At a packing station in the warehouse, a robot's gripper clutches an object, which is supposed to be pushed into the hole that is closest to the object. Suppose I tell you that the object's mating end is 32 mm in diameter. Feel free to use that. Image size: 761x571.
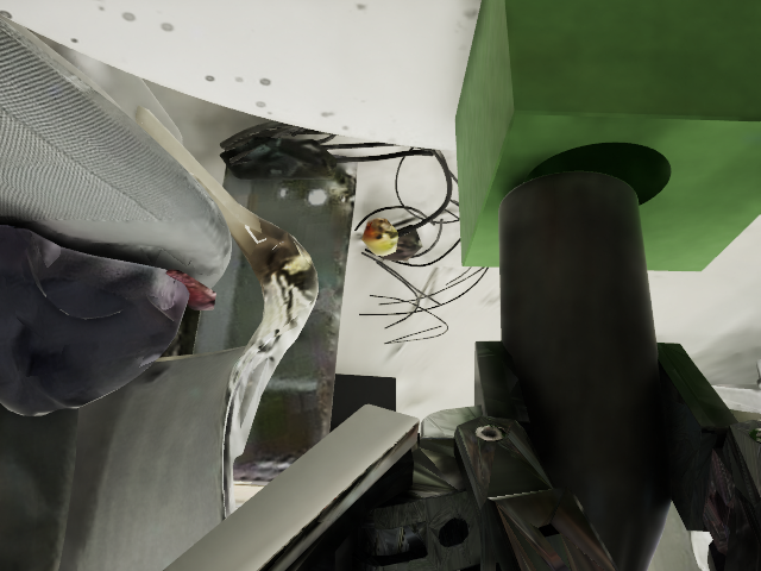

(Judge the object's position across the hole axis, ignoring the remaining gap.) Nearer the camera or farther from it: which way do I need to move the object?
Nearer the camera.
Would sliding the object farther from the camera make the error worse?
Yes
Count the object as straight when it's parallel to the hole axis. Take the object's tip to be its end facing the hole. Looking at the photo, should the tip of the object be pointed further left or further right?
It should be pointed further left.
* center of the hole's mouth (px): [595, 183]
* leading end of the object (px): [566, 205]
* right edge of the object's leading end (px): [637, 197]
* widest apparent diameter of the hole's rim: 150 px
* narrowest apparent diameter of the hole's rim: 73 px
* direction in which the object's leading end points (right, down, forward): [0.03, -0.91, 0.40]
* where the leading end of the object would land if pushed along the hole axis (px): [565, 194]
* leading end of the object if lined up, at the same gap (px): [596, 195]
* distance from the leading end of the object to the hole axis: 7 mm
